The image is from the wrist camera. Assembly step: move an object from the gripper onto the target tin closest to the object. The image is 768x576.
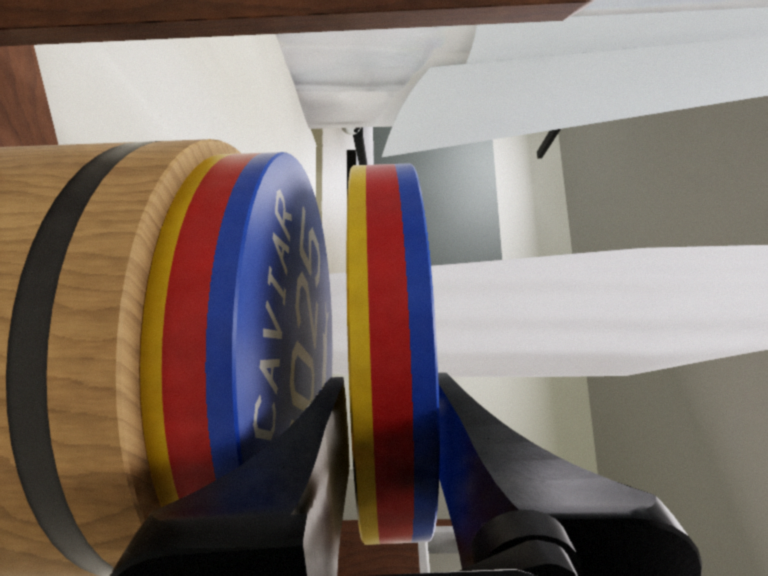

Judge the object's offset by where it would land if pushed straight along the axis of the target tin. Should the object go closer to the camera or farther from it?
Closer
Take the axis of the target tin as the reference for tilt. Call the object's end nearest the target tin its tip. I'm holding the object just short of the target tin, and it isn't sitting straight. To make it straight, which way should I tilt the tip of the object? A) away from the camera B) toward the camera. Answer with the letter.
A
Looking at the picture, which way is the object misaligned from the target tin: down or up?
Down
